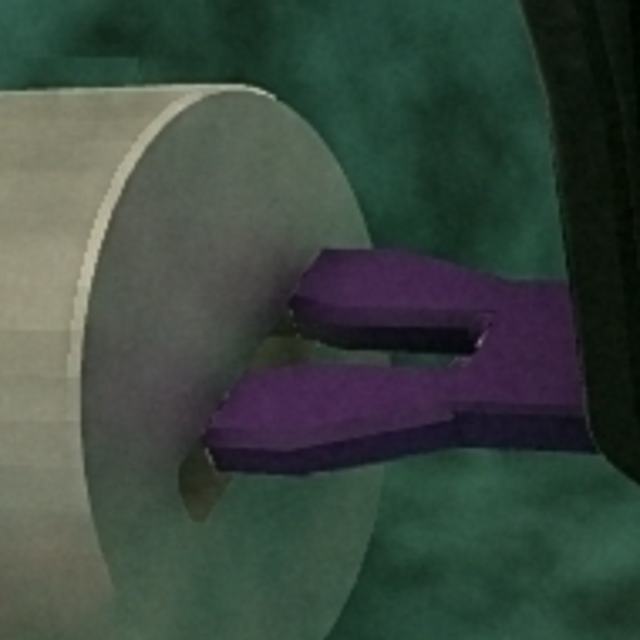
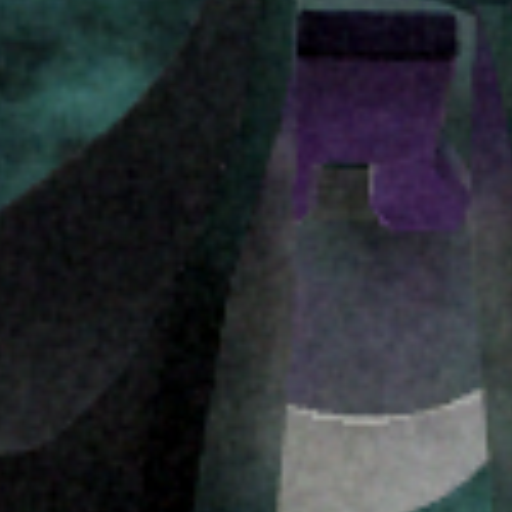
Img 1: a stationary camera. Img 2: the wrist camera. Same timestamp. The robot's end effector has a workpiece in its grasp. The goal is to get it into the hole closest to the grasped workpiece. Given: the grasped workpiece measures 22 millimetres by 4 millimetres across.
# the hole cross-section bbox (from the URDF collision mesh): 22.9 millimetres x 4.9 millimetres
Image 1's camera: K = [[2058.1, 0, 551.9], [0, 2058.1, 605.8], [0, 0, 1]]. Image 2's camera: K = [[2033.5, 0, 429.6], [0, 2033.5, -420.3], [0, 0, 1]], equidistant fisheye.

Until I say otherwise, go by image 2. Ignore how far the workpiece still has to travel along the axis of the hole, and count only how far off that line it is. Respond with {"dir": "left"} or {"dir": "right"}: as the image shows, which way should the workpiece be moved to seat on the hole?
{"dir": "right"}
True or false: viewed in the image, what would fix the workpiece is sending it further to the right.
True
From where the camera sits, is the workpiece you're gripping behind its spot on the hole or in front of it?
In front
